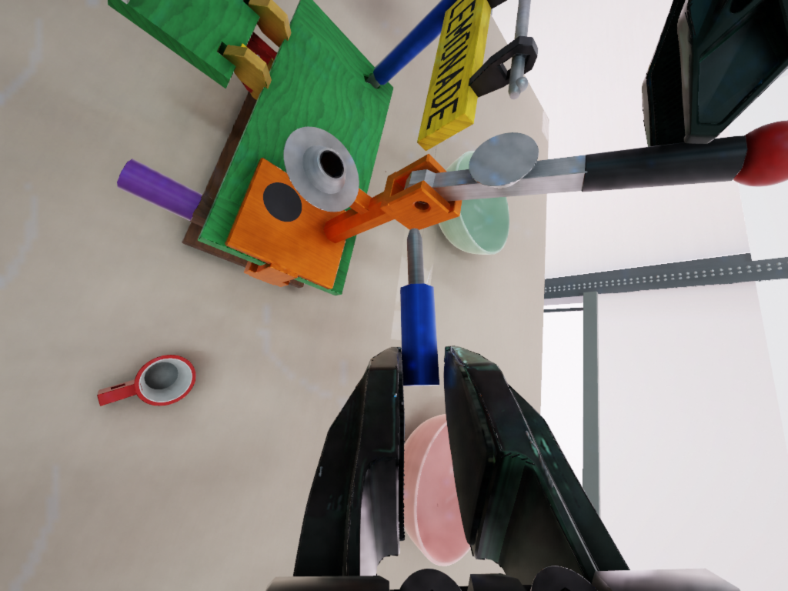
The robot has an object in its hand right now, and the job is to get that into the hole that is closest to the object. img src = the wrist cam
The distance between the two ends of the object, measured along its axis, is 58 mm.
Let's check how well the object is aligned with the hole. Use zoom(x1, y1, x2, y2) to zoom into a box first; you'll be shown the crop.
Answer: zoom(270, 120, 480, 330)
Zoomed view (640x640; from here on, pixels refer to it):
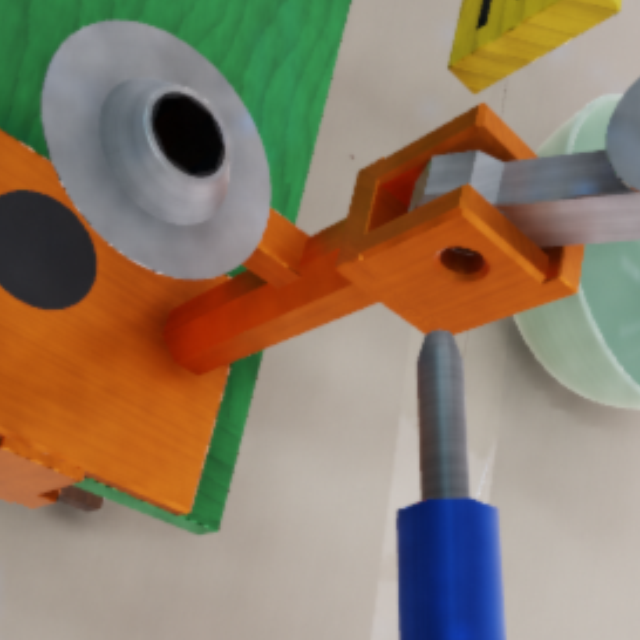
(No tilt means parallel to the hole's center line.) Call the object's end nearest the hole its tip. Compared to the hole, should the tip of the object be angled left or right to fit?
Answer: Right.
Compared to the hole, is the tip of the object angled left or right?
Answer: Left.
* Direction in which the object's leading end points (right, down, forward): [-0.02, -0.95, 0.31]
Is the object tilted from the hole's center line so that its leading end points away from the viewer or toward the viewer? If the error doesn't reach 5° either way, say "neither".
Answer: neither
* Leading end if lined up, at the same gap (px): x=440, y=366
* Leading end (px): x=438, y=335
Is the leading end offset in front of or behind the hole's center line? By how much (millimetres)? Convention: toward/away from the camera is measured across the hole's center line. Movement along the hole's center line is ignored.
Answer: In front, 8.2 mm
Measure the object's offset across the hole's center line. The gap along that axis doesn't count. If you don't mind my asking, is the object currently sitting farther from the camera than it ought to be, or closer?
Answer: closer
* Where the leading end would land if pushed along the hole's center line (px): x=460, y=227
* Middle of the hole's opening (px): x=461, y=264
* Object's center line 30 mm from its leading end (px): x=448, y=559
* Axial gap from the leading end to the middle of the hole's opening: 16.5 mm
